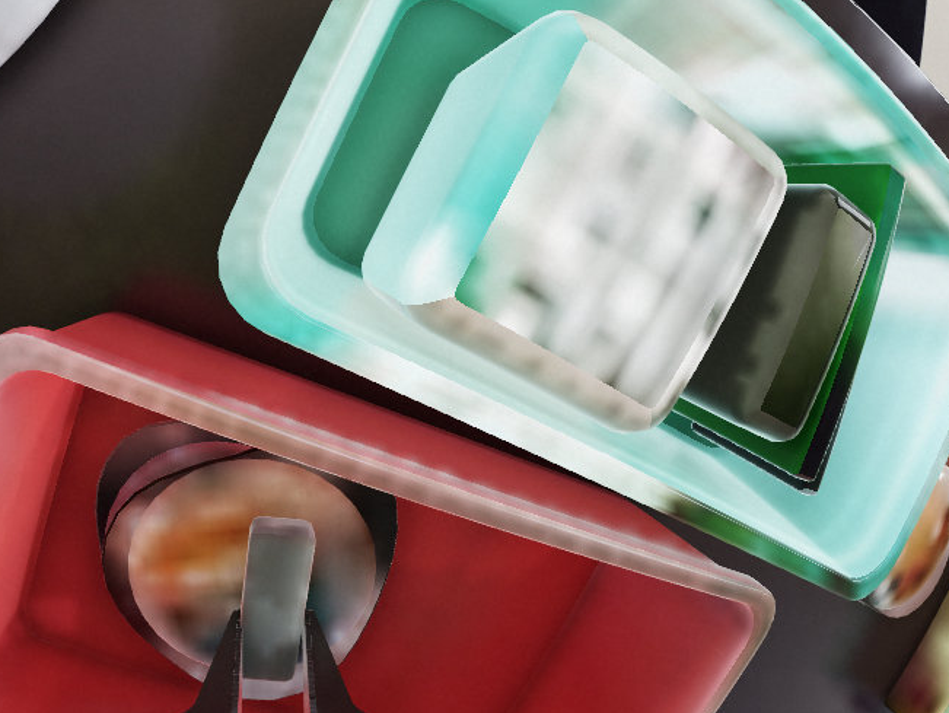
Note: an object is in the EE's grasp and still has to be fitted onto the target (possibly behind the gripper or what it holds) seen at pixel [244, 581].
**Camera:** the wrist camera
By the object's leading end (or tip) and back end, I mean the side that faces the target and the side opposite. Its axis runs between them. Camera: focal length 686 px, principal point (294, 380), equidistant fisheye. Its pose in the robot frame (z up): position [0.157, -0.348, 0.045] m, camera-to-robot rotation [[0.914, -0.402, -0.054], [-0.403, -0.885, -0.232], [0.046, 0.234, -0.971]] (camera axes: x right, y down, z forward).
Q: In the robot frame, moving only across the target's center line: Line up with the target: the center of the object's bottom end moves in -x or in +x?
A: -x
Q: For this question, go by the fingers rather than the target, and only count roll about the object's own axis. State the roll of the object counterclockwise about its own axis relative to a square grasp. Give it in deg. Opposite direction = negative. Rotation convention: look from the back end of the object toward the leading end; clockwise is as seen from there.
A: -6
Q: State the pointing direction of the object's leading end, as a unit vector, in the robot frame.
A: [-0.01, -0.01, -1.00]
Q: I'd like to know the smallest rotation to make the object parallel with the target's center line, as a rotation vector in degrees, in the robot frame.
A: [1, -1, 0]
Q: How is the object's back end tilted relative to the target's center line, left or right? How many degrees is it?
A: 0°
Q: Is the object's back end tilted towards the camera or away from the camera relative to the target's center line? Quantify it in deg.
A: Towards, 1°
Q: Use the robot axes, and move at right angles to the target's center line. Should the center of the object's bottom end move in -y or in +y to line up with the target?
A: +y
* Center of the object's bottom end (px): (272, 591)
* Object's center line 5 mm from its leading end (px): (273, 604)
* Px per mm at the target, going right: 4.6
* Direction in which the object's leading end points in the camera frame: [-0.05, -0.22, 0.98]
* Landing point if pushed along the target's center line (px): (272, 579)
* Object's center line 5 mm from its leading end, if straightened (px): (273, 604)
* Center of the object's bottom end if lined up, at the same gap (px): (244, 594)
